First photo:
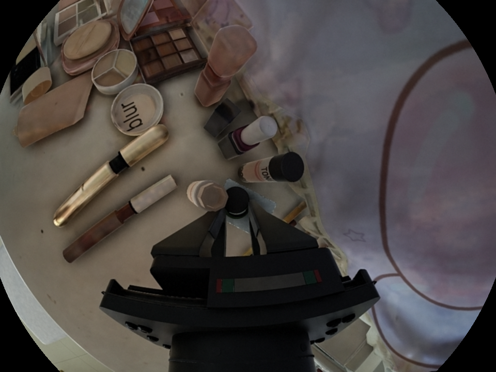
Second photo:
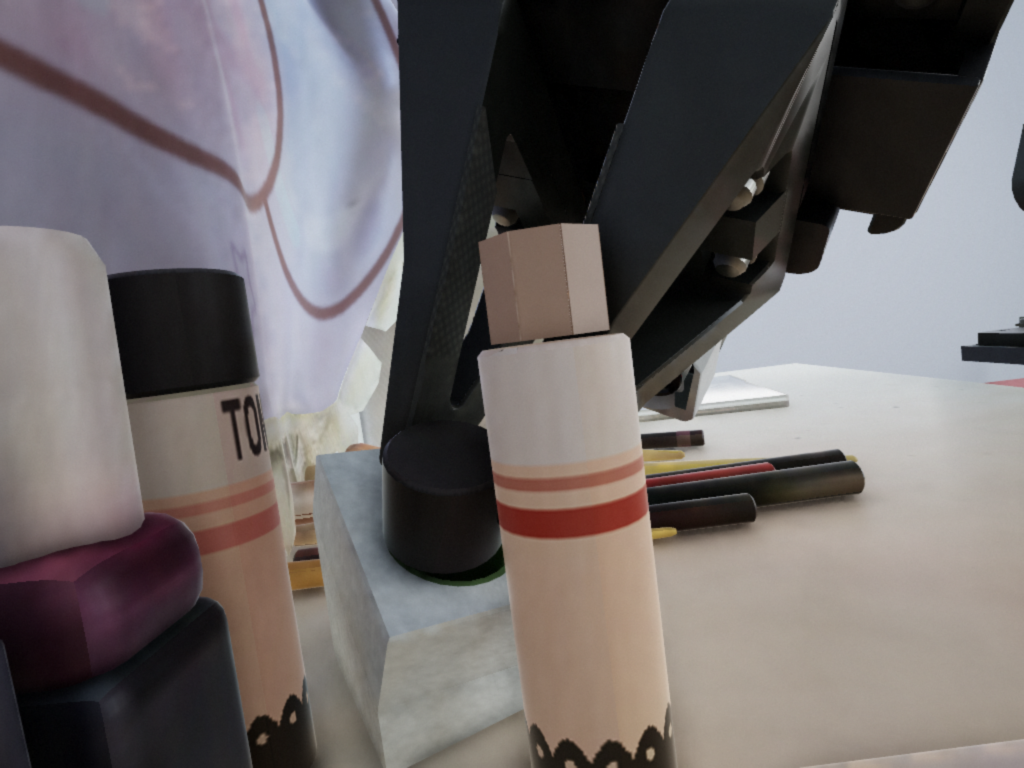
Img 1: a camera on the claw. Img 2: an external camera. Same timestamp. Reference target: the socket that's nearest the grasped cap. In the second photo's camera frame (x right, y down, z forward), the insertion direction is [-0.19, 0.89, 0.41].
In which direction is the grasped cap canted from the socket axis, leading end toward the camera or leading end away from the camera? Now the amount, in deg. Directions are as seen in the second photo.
away, 2.8°
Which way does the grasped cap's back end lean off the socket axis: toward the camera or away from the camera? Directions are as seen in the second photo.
toward
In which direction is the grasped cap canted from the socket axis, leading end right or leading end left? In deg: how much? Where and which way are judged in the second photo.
right, 5.4°
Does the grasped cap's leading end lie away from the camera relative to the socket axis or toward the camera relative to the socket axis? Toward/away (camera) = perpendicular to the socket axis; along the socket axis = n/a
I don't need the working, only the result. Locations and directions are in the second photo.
toward
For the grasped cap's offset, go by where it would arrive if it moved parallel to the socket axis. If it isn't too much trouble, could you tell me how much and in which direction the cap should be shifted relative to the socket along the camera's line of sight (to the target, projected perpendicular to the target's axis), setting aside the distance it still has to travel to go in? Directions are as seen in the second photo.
1.6 mm away from the camera
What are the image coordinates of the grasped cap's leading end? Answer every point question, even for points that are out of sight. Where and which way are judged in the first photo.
[236, 202]
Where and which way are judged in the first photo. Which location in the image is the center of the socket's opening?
[236, 205]
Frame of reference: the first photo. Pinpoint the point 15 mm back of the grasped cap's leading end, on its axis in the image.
[235, 199]
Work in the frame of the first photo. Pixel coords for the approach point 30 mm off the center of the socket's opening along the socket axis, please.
[231, 204]
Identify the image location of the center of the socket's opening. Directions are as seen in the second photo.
[452, 535]
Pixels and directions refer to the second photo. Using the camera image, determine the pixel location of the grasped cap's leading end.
[443, 531]
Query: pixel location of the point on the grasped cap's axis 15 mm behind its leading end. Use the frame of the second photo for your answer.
[448, 456]
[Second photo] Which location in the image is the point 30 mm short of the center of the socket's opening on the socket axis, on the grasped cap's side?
[483, 377]
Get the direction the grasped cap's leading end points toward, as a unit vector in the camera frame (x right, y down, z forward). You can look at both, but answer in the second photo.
[-0.10, 0.88, 0.46]
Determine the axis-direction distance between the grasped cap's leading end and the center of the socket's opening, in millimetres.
1.8 mm
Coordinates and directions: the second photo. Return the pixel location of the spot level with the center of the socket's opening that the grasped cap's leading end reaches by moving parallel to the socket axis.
[442, 540]
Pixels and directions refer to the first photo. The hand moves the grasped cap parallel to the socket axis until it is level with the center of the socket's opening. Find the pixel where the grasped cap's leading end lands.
[236, 202]
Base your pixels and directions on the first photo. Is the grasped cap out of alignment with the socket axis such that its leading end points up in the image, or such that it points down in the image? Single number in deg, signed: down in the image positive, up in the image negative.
5.3
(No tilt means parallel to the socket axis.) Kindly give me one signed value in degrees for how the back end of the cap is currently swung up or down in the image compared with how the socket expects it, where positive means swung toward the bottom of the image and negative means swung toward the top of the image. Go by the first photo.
-5.3°
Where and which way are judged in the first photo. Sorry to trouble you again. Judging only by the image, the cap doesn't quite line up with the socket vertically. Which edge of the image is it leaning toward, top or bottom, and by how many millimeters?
Top, 2.2 mm
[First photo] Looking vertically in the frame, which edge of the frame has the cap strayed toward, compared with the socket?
The top edge
